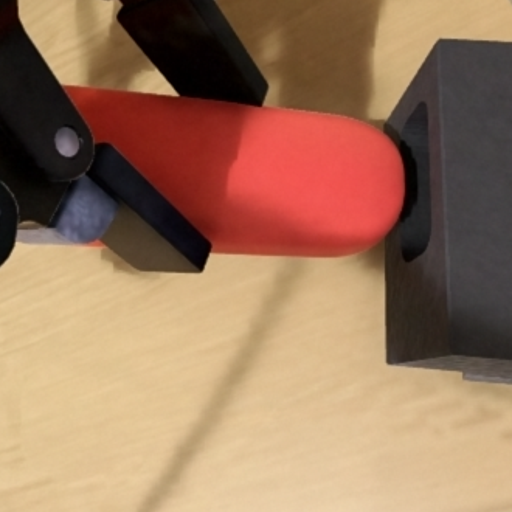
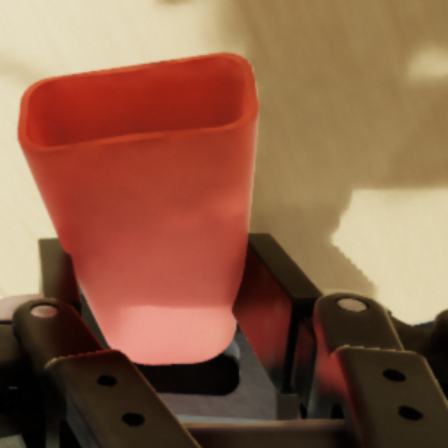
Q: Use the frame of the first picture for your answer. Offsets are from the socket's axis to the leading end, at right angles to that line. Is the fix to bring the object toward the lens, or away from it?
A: Toward the lens, 4.7 mm.

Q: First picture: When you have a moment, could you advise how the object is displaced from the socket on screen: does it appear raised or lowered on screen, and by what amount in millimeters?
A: Lowered, 2.5 mm

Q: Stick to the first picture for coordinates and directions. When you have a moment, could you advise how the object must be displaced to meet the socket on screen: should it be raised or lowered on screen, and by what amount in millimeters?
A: Raised, 2.5 mm

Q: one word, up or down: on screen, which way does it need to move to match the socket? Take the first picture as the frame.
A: up
